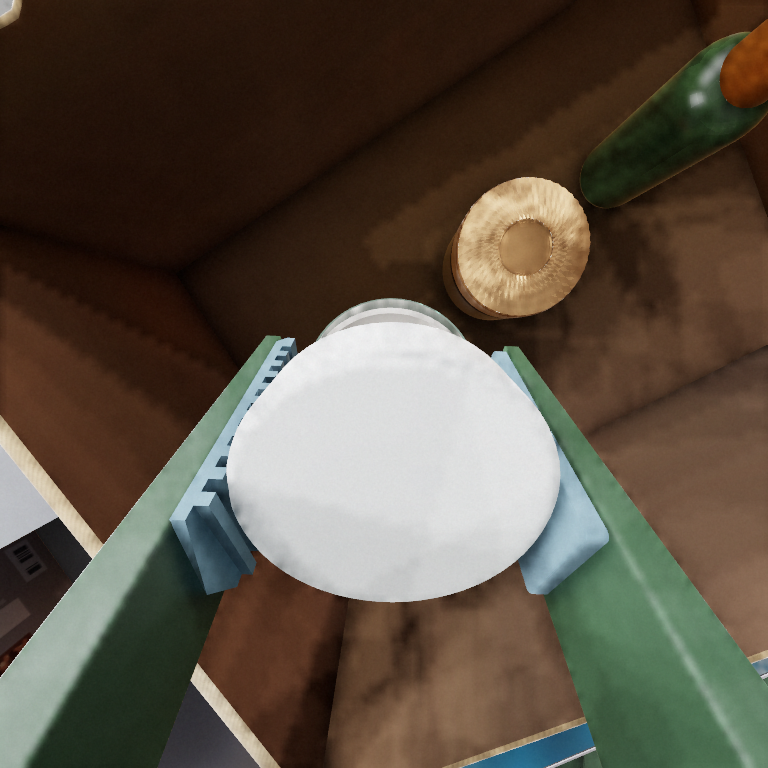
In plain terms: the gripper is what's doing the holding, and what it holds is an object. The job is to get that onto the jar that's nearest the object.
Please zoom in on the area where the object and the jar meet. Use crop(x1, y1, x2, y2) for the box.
crop(160, 200, 590, 630)
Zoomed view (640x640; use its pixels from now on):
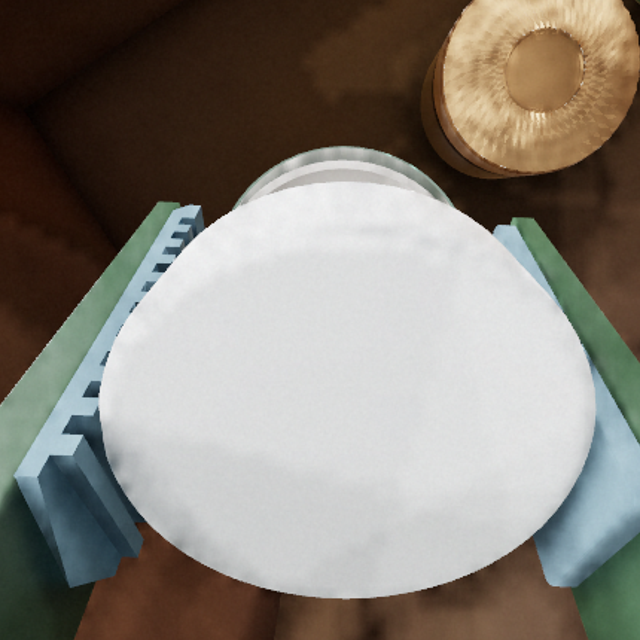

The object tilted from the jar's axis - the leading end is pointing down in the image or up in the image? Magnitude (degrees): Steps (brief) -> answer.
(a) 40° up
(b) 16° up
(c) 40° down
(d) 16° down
Leading end at (343, 365)
10 mm back along its center line: (344, 420)
If it were straight, that would be at (342, 399)
The difference has a component of 22.2 px down in the image
At about 8.3 px/mm, that's 22.2 / 8.3 = 2.7 mm
Its back end leans asin(2.7 / 10) = 16° that way, so its leading end points up in the image
Answer: b

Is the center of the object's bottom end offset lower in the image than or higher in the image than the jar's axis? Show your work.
Leading end at (343, 365), jar at (341, 293)
Gap along the axis ≈ 15.2 mm
Pushed straight on, it lands at (344, 331)
Its miss has a component of 38.2 px down in the image
Scale that way ≈ 5.81 px/mm
Offset = 38.2 / 5.81 = 6.6 mm
Answer: Lower

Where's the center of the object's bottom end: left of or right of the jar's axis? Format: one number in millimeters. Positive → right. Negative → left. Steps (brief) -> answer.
Leading end at (343, 365), jar at (341, 293)
Gap along the axis ≈ 15.2 mm
Pushed straight on, it lands at (344, 331)
Its miss has a component of 2.8 px right
Scale that way ≈ 5.99 px/mm
Offset = 2.8 / 5.99 = 0.5 mm
Answer: 0.5
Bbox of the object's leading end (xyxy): [154, 179, 535, 494]
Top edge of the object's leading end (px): (345, 178)
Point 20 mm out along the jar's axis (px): (339, 329)
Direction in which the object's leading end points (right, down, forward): [0.01, -0.43, 0.90]
